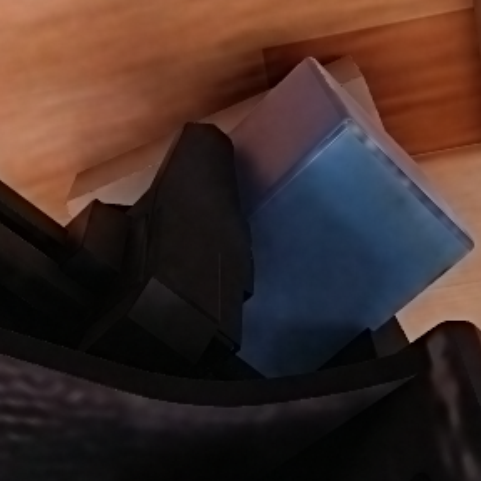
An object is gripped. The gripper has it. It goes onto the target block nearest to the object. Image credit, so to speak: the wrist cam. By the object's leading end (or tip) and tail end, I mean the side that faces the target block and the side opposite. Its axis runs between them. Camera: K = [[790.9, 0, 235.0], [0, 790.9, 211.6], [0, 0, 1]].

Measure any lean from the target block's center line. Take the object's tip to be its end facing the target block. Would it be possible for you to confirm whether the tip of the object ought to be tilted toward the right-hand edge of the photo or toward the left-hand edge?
It ought to be tilted toward the right-hand edge.

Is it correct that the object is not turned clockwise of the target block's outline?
Yes

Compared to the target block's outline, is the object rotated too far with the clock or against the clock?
against
